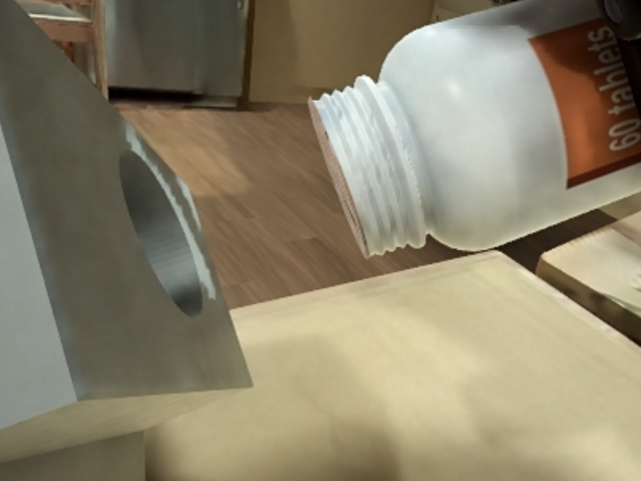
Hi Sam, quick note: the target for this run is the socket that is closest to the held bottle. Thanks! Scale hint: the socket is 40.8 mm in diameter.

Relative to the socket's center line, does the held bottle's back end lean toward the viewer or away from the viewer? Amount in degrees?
Toward, 1°
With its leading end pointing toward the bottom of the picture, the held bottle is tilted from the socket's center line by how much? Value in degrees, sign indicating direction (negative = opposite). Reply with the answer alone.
+1
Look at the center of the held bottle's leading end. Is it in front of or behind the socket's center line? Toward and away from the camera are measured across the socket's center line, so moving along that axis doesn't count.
In front
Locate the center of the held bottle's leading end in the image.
(337, 181)
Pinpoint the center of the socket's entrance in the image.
(165, 235)
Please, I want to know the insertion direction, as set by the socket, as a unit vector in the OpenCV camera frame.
[-0.91, 0.33, -0.23]
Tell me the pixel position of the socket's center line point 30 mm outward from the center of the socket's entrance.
(293, 195)
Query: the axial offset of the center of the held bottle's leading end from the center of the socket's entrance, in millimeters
39.9 mm
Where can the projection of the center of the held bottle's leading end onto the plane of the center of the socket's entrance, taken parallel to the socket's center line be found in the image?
(144, 241)
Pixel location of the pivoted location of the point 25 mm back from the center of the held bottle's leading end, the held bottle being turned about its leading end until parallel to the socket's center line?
(443, 148)
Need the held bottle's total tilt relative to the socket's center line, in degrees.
1°
